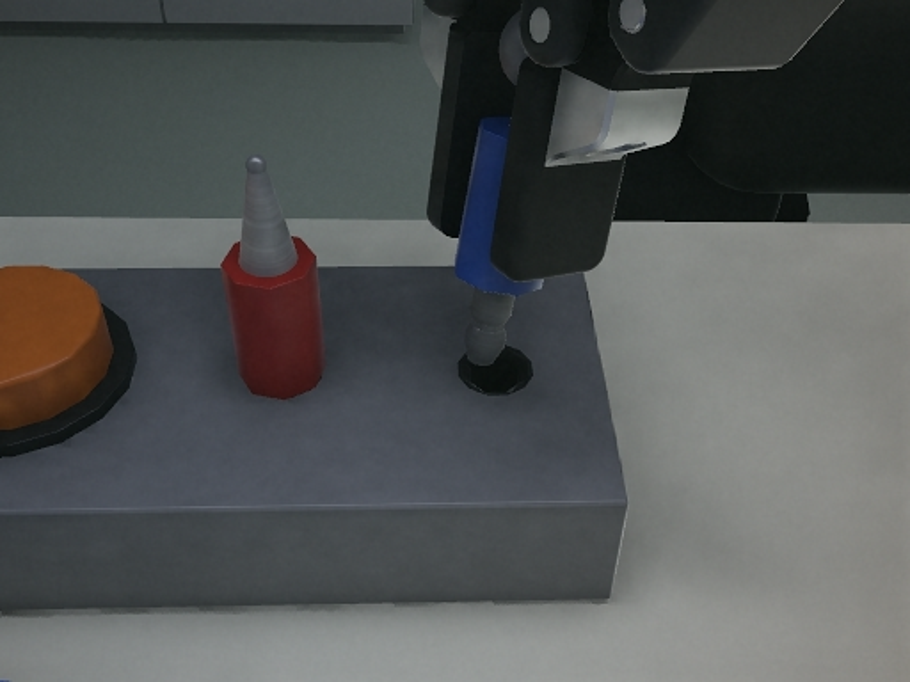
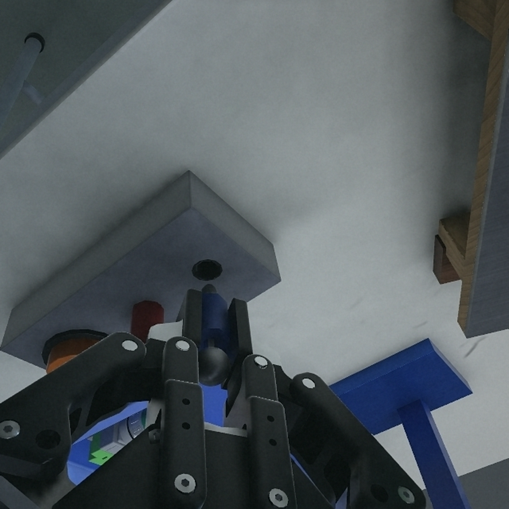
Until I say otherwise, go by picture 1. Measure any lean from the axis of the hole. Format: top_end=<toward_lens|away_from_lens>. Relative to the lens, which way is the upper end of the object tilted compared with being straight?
top_end=away_from_lens
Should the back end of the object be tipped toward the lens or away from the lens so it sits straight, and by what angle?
Toward the lens, 15°
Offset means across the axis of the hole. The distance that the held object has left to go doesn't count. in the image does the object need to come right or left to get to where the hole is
right
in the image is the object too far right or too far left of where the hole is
too far left
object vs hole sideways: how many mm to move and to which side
3.0 mm, right
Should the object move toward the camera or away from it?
away
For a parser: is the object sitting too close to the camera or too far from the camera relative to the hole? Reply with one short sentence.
It is too close to the camera.
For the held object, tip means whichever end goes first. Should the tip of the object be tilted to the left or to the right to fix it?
The tip should be tilted to the right.
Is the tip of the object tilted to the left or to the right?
The tip is tilted to the left.
